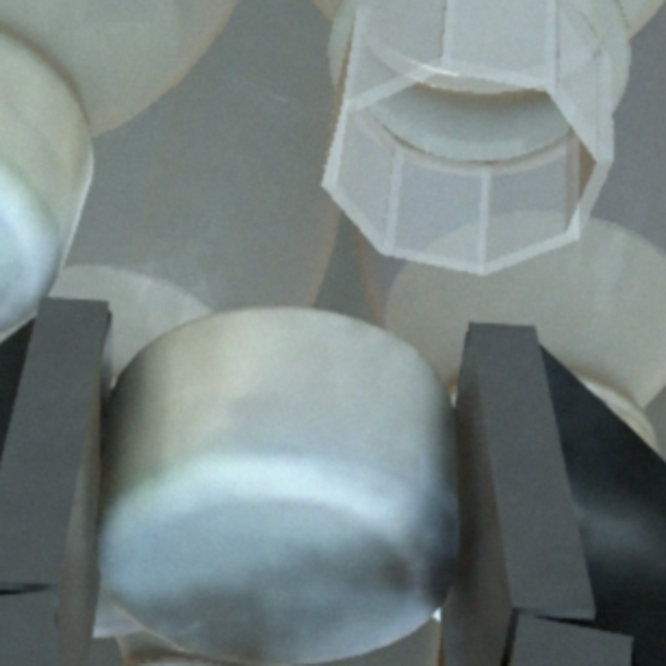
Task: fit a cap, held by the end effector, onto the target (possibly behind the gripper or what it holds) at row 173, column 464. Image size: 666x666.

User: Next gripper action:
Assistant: Tilt the cap's back end 6° left, pivoting on its leading end. Move the cap 14.2 mm right and 17.2 mm closer to the camera. Then guide it straight on.
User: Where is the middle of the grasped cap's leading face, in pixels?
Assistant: [281, 419]
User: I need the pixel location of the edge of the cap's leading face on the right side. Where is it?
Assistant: [454, 426]
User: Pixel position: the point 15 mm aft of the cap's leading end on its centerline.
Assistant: [276, 554]
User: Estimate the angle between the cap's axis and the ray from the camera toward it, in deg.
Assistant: 52°
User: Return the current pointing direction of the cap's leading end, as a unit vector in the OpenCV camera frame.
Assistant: [0.01, -0.76, 0.65]
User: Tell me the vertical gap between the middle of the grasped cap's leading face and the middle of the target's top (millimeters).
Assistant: 17.7 mm
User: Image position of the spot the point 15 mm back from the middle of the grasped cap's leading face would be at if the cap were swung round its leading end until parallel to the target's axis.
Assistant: [260, 552]
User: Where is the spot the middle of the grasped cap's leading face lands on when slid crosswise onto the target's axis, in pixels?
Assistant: [454, 313]
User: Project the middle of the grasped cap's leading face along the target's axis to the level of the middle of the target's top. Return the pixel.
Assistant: [303, 283]
